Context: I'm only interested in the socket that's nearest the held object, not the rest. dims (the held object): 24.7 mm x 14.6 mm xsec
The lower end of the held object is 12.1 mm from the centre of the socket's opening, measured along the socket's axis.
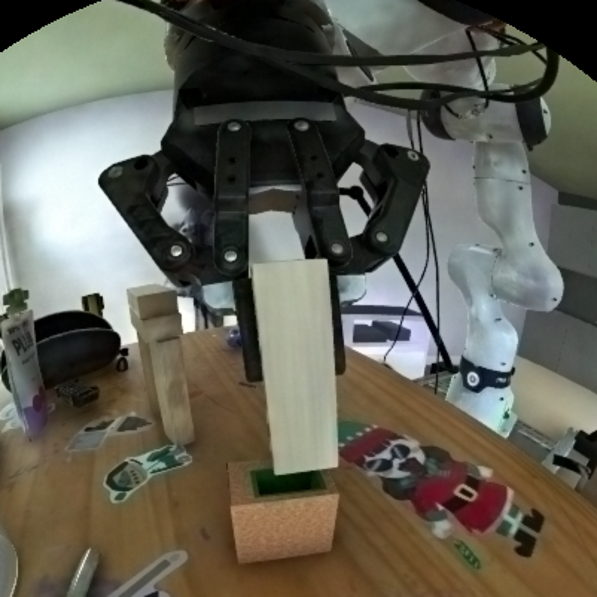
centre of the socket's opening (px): [287, 479]
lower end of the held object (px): [303, 463]
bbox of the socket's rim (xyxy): [255, 465, 321, 495]
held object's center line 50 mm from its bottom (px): [293, 334]
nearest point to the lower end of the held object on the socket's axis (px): [287, 456]
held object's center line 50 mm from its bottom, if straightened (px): [308, 338]
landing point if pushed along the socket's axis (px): [302, 487]
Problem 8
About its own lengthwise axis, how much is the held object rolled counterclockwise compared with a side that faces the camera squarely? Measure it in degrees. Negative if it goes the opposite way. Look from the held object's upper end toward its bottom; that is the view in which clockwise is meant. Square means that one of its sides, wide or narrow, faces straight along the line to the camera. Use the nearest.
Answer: +8
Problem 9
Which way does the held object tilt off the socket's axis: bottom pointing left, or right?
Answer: right
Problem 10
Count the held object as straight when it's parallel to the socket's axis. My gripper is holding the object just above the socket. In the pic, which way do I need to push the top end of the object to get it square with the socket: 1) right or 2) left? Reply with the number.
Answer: 1
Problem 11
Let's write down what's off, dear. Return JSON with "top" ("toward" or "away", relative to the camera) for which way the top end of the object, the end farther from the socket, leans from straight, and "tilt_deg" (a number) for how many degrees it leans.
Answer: {"top": "away", "tilt_deg": 10}
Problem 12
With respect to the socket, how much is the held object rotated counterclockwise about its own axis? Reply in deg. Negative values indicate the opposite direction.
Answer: -3
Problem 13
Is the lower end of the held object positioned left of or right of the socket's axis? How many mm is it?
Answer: right, 6.5 mm
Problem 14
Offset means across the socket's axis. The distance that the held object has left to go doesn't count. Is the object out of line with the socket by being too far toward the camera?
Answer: Yes
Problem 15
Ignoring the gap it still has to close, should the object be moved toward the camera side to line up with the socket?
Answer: No
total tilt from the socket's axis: 11 degrees
